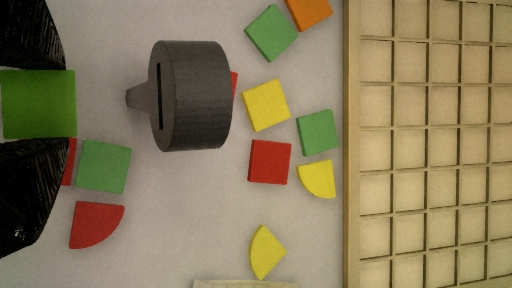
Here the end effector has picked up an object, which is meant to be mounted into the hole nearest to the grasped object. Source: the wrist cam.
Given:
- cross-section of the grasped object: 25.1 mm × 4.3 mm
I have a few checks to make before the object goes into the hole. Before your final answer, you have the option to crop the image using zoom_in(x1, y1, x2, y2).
zoom_in(0, 0, 270, 270)
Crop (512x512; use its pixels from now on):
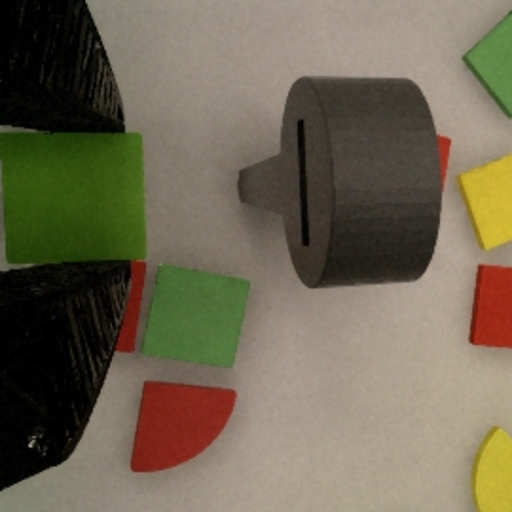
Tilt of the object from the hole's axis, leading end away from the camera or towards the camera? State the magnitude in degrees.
Towards, 7°
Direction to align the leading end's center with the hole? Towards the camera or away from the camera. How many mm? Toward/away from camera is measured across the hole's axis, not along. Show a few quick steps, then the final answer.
Leading end at [144, 196], hole at [303, 183]
Gap along the axis ≈ 32.4 mm
Pushed straight in, it lands at [305, 191]
Its miss has a component of 1.8 px towards the camera
Scale that way ≈ 1.15 px/mm
Offset = 1.8 / 1.15 = 1.6 mm
So: Away, 1.6 mm
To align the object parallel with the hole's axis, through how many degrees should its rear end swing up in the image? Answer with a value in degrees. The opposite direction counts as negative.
-1
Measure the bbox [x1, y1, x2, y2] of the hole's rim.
[296, 119, 309, 246]
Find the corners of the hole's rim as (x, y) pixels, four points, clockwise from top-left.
[296, 121], [303, 119], [309, 246], [302, 245]
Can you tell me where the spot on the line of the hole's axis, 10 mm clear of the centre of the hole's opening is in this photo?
[255, 184]
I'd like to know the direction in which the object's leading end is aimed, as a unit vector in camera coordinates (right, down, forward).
[0.95, -0.04, 0.29]
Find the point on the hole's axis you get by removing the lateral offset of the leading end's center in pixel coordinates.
[143, 187]
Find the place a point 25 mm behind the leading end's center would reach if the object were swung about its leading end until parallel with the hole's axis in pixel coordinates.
[5, 200]
